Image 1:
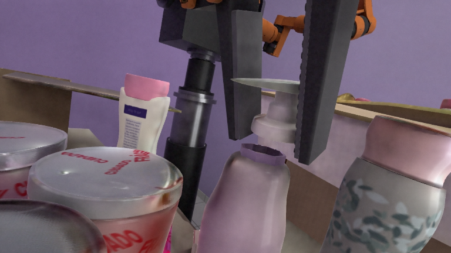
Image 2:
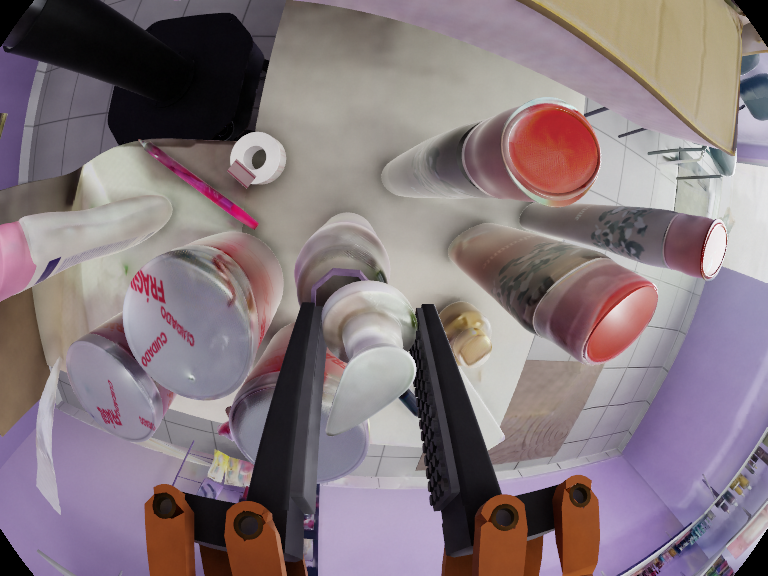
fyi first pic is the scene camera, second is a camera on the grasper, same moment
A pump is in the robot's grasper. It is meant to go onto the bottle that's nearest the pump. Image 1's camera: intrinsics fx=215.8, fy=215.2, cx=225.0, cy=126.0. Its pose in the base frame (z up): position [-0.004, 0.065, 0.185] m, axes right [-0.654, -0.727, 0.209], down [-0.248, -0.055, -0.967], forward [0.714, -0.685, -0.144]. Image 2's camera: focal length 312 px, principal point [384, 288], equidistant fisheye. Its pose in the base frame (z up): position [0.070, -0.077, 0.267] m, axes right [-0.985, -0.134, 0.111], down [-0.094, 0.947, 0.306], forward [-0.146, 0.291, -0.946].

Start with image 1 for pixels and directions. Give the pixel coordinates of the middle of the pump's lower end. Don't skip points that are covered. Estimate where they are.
[279, 133]
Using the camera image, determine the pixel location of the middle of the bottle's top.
[263, 149]
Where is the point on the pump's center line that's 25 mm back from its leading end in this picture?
[287, 87]
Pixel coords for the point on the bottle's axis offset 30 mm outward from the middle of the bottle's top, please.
[275, 97]
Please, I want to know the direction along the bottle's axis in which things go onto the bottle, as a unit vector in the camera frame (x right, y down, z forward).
[-0.21, 0.97, 0.14]
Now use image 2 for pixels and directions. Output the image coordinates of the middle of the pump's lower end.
[367, 320]
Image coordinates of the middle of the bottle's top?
[343, 304]
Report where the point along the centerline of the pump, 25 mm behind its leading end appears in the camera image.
[373, 371]
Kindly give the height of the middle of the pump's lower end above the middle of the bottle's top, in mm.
11.6 mm
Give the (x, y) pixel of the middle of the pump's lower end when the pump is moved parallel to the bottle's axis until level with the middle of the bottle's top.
[365, 307]
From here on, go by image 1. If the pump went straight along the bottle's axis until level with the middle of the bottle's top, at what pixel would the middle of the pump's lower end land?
[274, 154]
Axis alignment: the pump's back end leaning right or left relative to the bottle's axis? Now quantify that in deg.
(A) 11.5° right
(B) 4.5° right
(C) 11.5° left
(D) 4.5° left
D
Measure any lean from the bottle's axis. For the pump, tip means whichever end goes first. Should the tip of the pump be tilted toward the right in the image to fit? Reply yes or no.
no
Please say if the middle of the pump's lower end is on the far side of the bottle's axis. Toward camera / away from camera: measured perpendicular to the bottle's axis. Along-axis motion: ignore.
No
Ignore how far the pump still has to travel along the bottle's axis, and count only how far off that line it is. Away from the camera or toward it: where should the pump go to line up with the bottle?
Away from it
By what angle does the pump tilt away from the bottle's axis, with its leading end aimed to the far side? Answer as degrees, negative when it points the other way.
10.0
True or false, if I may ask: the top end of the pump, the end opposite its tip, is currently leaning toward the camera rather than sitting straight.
True
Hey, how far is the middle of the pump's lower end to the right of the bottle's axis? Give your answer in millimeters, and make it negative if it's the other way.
6.4
